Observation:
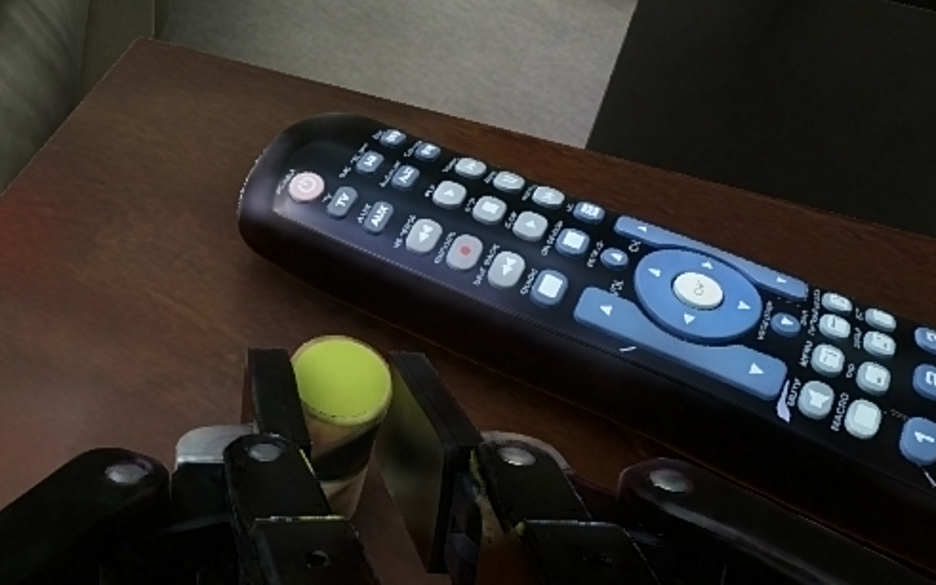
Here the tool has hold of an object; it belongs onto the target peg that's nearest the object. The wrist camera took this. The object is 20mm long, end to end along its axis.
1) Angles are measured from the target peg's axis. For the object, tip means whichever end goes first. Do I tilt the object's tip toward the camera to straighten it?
Yes.
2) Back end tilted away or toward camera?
toward
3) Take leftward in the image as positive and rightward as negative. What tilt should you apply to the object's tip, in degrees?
-3°
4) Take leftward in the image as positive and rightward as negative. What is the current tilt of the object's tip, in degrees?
3°
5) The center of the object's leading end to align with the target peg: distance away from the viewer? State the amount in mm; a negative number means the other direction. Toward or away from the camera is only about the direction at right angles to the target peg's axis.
-0.4
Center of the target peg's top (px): x=324, y=439
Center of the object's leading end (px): x=323, y=431
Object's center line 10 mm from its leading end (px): x=332, y=404
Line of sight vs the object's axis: 31°
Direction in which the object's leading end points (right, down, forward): [-0.07, 0.61, 0.79]
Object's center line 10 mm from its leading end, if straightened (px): x=330, y=399
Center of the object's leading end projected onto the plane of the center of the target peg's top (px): x=322, y=437
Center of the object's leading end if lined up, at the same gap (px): x=325, y=434
